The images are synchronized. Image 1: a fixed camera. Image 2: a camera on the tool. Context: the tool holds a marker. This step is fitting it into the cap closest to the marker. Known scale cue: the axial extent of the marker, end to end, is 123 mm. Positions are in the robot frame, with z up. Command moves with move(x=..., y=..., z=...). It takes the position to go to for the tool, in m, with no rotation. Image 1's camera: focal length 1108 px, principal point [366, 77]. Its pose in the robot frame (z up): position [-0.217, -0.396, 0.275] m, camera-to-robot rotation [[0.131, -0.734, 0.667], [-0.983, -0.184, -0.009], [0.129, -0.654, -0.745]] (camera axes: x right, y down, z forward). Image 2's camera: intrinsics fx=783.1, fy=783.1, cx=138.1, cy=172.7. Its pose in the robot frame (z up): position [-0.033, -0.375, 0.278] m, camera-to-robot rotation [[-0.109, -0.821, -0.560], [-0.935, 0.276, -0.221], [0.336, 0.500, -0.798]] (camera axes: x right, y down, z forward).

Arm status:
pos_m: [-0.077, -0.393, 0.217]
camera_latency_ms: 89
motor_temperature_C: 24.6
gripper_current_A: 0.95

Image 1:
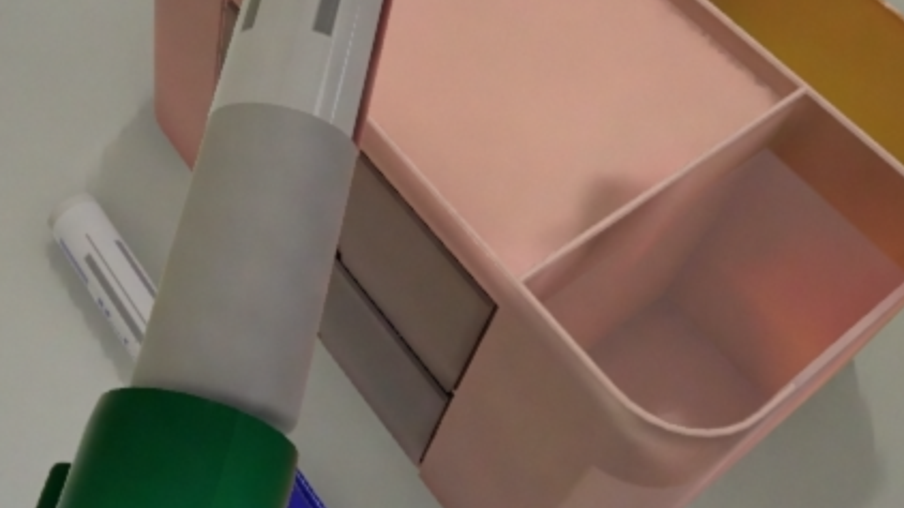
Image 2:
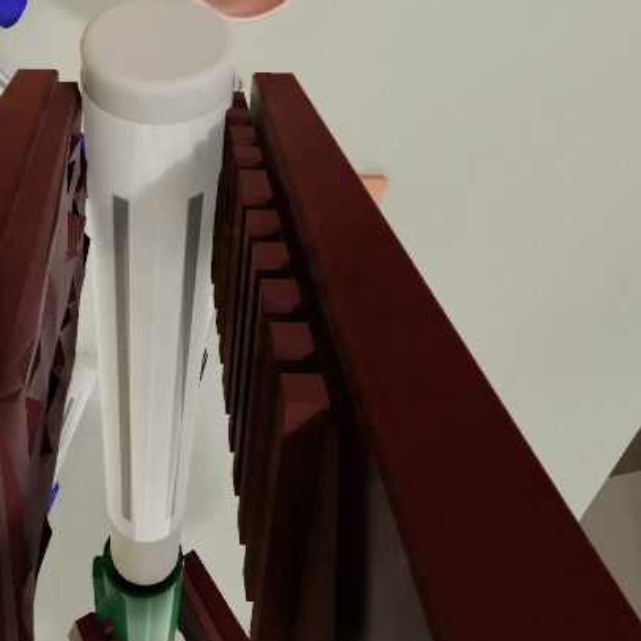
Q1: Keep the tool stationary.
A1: move(x=-0.077, y=-0.393, z=0.217)
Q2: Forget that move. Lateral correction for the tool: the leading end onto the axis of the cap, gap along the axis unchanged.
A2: move(x=-0.077, y=-0.392, z=0.217)
